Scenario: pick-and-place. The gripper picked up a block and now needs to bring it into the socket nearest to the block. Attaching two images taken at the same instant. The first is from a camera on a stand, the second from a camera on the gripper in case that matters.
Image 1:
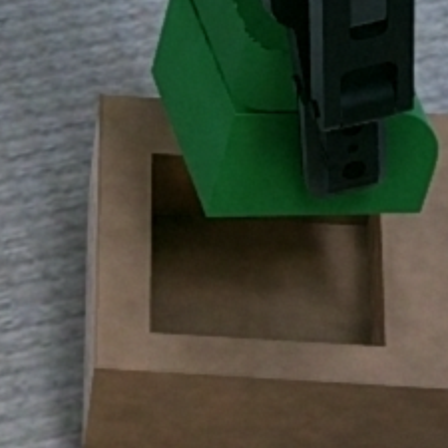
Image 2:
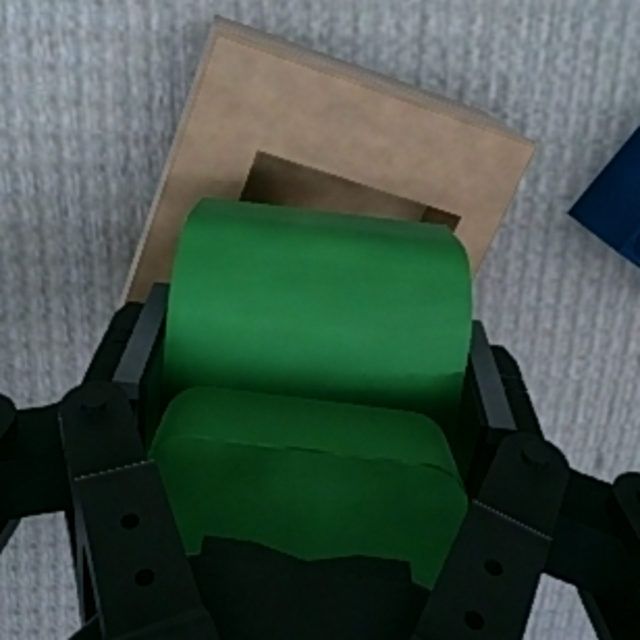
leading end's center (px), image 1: x=283, y=141
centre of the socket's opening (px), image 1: x=266, y=248
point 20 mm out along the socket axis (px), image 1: x=274, y=203
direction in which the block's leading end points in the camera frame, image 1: [-0.14, 0.73, 0.66]
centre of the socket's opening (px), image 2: x=322, y=280
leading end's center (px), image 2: x=309, y=328
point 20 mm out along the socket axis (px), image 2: x=332, y=312
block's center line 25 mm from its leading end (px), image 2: x=309, y=368
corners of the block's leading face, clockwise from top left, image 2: x=201, y=196, x=447, y=225, x=413, y=455, x=178, y=426
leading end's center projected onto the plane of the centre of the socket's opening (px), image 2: x=294, y=268
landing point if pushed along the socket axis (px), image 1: x=269, y=222
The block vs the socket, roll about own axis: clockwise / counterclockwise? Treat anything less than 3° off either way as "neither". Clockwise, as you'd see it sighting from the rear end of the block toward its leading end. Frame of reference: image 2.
counterclockwise
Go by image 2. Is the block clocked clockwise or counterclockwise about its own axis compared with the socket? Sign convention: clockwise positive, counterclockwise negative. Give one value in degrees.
-13
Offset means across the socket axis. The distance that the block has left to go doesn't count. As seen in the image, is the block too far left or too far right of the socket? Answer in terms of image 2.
Too far left
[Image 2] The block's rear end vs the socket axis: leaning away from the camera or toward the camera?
toward
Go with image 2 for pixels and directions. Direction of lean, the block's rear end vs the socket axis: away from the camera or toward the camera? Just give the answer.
toward
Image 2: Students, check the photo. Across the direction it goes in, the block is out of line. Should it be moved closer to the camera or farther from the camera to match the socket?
Farther
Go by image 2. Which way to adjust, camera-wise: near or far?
Far.
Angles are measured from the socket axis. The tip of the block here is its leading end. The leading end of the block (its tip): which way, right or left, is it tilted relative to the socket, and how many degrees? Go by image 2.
Right, 4°
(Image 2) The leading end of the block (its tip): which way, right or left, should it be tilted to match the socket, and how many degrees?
Left, 4°
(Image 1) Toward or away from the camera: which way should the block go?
Toward the camera
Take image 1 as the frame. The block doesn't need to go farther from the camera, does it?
No, it doesn't.
